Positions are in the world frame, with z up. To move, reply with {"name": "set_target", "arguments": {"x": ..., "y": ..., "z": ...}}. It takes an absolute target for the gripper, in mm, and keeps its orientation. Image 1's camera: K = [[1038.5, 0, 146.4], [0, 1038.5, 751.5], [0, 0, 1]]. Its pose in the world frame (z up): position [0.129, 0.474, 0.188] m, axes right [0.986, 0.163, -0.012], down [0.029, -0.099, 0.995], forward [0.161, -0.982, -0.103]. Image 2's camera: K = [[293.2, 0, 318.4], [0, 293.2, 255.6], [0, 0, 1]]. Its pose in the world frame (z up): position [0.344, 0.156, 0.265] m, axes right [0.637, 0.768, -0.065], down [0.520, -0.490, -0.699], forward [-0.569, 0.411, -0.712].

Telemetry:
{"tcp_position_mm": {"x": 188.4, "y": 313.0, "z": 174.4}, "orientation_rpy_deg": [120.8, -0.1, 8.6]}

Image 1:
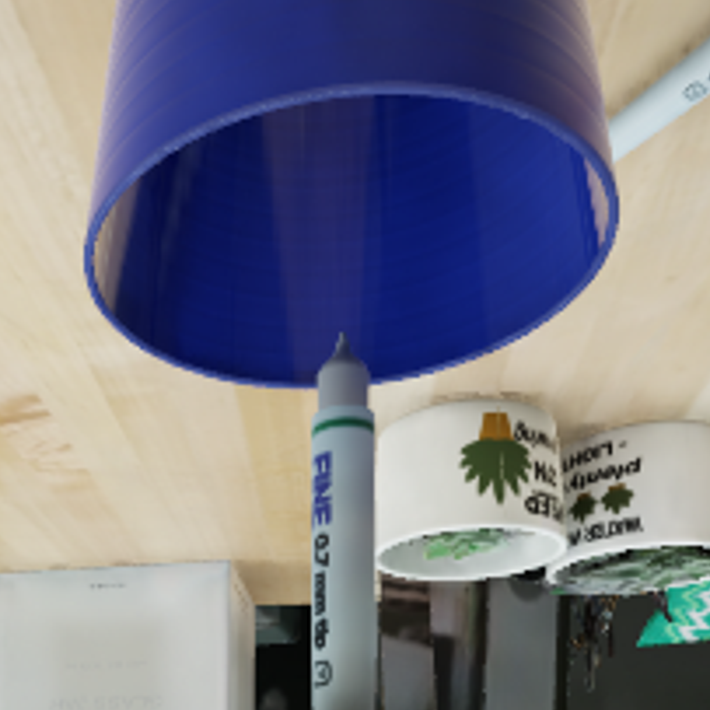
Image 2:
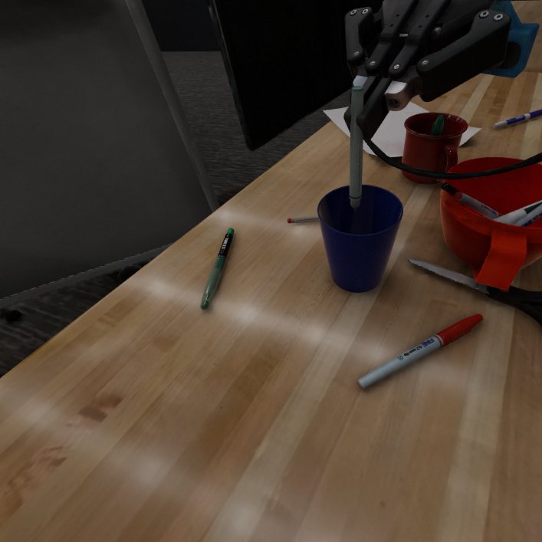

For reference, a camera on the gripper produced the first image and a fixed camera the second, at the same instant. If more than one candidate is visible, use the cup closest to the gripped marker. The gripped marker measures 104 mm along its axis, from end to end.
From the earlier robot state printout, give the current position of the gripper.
{"x": 188.4, "y": 313.0, "z": 174.4}

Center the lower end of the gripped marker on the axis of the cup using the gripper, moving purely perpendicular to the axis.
{"name": "set_target", "arguments": {"x": 183.9, "y": 323.7, "z": 174.4}}
